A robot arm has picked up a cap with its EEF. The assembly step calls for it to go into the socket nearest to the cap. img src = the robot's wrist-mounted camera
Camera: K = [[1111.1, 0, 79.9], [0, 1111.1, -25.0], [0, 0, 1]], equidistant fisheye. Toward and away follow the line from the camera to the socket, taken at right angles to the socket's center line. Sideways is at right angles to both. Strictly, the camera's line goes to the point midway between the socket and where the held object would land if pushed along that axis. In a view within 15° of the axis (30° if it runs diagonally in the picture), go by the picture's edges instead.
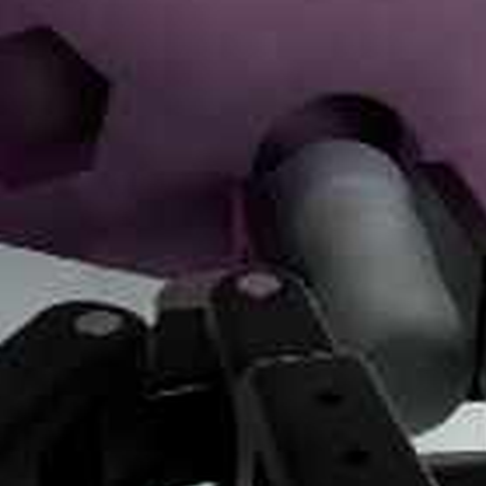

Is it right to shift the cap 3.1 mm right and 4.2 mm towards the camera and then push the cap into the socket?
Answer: Not yet. Swing the cap's rear end 4 degrees towards the camera, pivoting on its leading end. Then make that move, and guide it straight in.

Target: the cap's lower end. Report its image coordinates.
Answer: (332, 210)

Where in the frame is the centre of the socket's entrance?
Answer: (339, 178)

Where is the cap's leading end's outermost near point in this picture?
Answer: (302, 146)

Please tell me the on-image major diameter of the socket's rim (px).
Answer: 177 px

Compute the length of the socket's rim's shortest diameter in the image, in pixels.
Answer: 162 px

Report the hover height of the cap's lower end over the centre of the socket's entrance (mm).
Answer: 1.0 mm

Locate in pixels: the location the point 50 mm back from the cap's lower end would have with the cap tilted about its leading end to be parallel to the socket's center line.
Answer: (394, 355)

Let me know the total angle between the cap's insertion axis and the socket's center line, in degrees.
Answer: 4 degrees
